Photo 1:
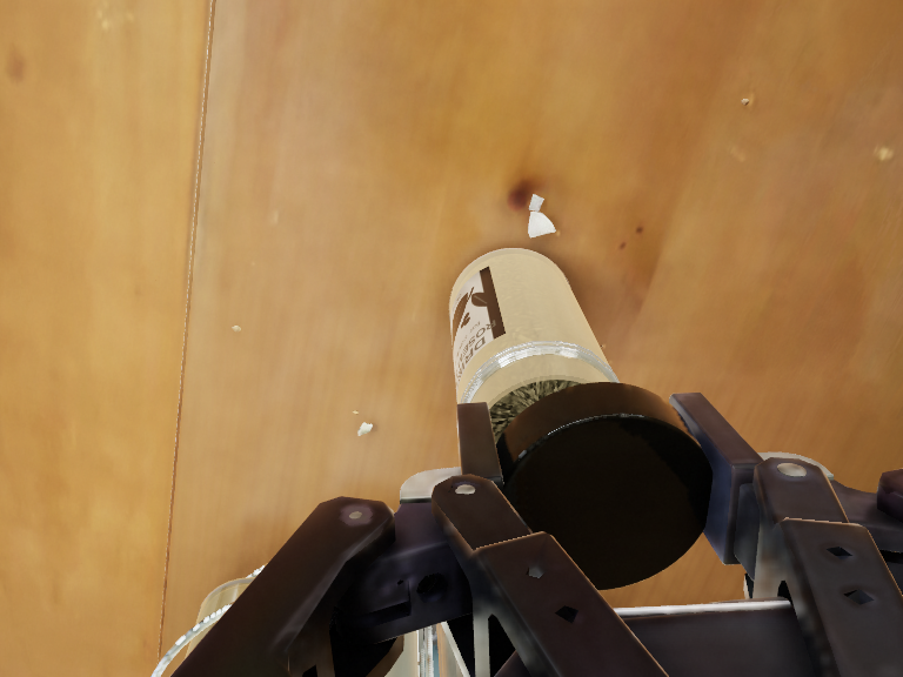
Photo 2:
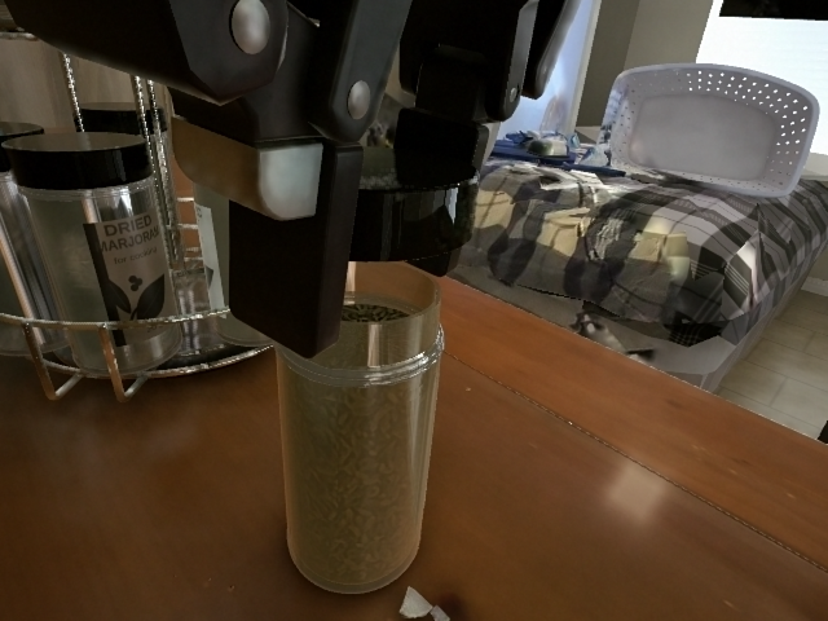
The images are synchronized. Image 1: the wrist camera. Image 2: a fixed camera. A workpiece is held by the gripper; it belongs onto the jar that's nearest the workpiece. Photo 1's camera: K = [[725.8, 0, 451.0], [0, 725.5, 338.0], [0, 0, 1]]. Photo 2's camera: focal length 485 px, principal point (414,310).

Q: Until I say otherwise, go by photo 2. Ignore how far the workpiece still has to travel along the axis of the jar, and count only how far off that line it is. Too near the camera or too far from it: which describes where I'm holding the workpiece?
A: Too near the camera.
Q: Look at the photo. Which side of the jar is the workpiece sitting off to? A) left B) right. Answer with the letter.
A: B
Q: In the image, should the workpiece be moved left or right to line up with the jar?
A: Left
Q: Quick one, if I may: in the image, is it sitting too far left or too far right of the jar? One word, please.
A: right
